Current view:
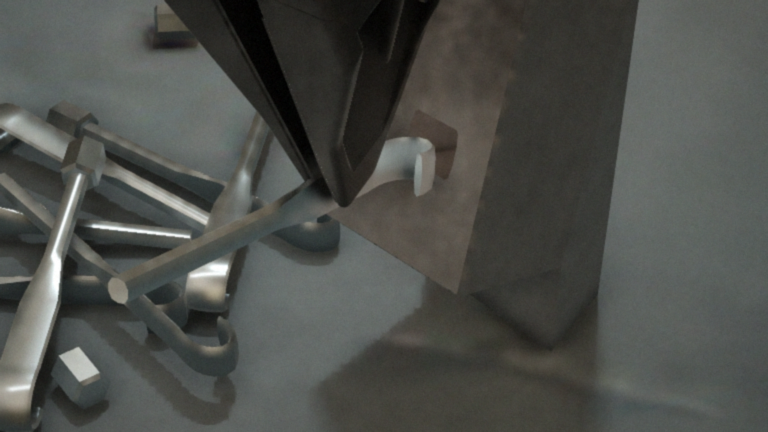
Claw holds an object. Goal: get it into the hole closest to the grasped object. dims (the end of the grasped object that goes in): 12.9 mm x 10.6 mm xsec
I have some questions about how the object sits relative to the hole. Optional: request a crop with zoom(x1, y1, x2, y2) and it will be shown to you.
zoom(220, 10, 510, 300)
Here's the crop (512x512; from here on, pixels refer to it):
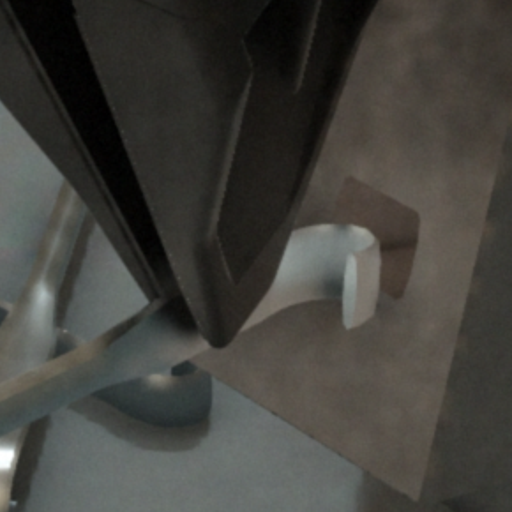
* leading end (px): [361, 262]
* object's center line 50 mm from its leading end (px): [130, 374]
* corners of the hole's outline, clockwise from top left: [343, 171], [424, 215], [403, 303], [324, 258]
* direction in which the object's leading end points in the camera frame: [0.57, -0.29, 0.77]
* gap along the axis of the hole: 0.6 mm
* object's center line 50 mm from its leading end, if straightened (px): [78, 321]
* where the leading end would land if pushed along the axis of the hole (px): [364, 261]
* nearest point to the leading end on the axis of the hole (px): [370, 238]
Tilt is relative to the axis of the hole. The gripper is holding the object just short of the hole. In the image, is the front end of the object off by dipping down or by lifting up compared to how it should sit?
up
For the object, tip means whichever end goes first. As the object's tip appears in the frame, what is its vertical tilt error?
Tip tilted up
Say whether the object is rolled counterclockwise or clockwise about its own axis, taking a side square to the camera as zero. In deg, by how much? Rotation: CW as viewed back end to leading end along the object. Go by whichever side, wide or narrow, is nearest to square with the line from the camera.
clockwise, 36°
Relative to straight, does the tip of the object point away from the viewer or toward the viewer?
away
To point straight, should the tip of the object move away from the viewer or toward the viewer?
toward
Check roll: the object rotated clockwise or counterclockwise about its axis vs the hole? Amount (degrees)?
counterclockwise, 7°
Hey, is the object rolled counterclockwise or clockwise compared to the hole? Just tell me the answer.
counterclockwise
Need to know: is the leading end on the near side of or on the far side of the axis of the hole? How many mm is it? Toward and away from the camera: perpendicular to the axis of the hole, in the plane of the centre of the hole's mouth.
far side, 2.5 mm
